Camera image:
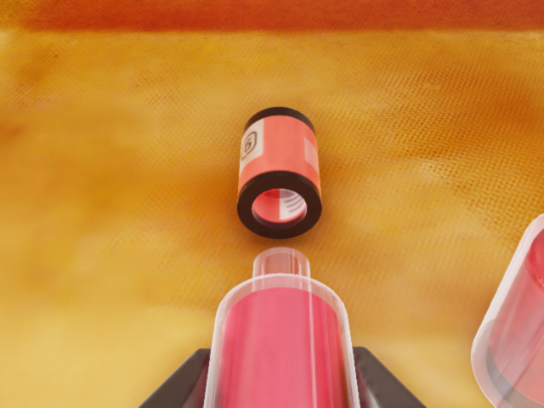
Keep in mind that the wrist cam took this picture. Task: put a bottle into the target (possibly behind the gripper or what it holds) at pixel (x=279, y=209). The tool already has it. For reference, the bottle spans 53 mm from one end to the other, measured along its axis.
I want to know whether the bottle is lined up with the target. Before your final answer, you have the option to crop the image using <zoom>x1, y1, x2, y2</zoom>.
<zoom>140, 118, 430, 408</zoom>
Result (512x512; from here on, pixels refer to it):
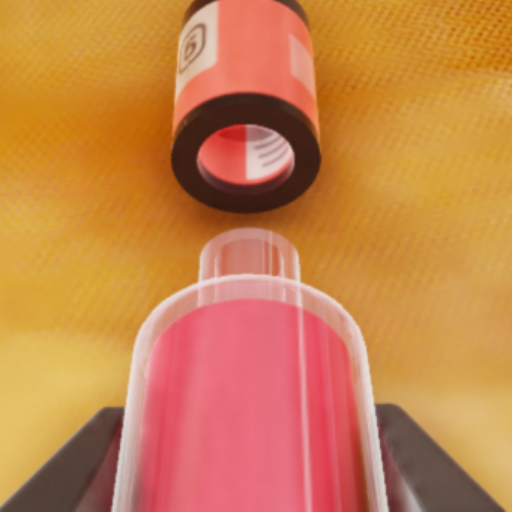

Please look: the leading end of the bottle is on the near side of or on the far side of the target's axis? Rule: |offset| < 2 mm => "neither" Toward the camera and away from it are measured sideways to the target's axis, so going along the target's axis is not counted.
neither

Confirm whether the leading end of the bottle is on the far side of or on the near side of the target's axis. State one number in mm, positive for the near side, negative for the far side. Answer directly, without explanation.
-1.6

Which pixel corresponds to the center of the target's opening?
[245, 161]

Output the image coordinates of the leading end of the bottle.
[249, 261]

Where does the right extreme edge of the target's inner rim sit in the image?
[294, 161]

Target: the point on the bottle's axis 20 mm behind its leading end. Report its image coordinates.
[249, 391]

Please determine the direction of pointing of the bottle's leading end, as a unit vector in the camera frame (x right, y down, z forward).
[0.01, -0.67, 0.74]

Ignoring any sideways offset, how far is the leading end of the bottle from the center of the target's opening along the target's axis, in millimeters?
17.7 mm

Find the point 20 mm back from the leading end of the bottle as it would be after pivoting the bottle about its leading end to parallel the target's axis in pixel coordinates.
[250, 391]

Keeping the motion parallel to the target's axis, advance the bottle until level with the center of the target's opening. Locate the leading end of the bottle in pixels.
[248, 169]
